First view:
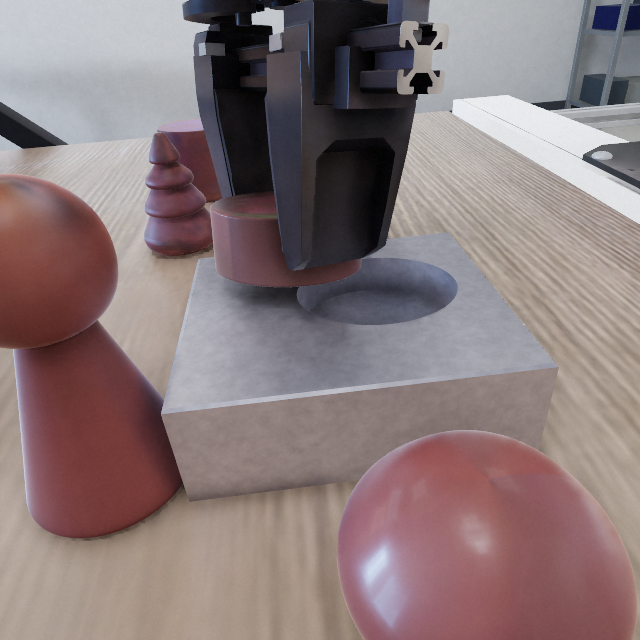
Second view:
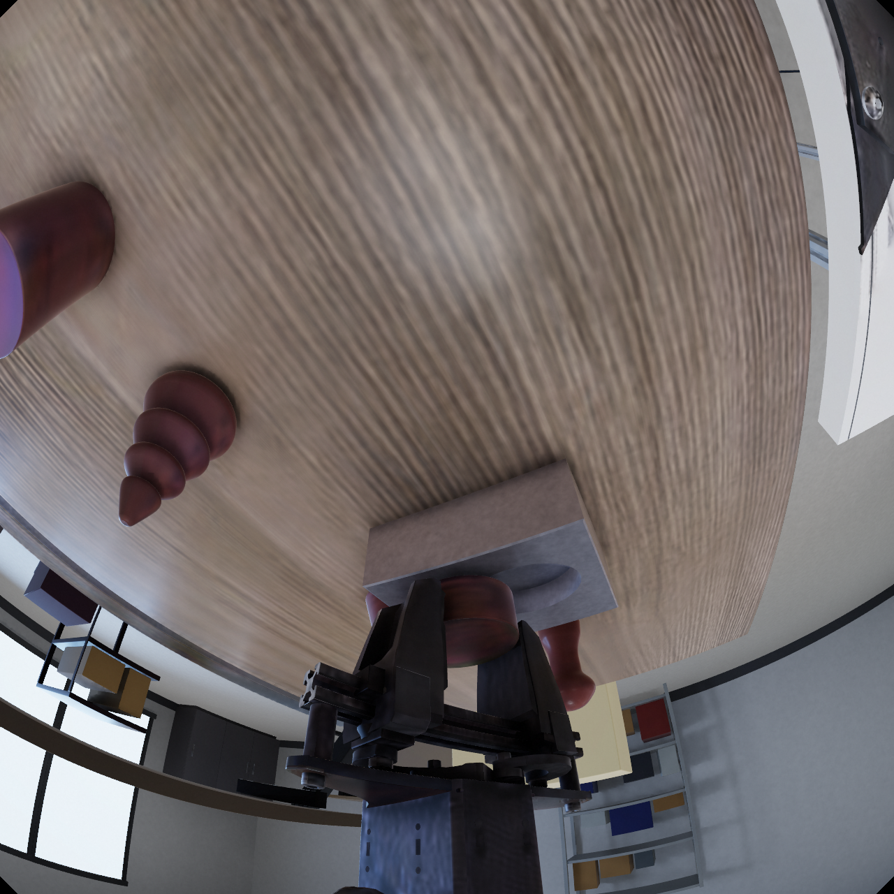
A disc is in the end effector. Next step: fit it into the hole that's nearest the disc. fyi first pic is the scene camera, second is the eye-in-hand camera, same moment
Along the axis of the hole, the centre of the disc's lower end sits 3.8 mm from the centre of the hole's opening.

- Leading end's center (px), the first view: (289, 267)
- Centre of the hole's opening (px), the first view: (376, 287)
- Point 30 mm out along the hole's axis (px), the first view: (375, 178)
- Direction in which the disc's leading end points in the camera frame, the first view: [0.01, 0.90, 0.43]
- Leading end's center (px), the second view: (458, 604)
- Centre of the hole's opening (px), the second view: (525, 591)
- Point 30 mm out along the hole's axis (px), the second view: (534, 665)
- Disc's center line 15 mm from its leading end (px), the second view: (460, 638)
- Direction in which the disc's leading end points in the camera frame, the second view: [-0.02, -0.55, 0.84]
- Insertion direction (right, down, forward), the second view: [-0.01, -0.65, 0.76]
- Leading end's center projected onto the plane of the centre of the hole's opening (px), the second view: (458, 595)
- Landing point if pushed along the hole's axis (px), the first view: (290, 278)
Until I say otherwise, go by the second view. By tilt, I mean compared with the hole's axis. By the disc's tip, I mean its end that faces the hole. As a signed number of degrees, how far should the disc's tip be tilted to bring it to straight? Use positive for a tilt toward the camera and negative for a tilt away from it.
+8°
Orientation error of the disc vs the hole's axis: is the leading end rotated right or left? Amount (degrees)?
Left, 1°
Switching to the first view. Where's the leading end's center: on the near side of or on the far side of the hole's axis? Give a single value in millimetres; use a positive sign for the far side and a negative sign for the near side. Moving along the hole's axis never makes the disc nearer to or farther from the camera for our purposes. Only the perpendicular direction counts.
+8.3
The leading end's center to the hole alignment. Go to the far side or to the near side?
Near side
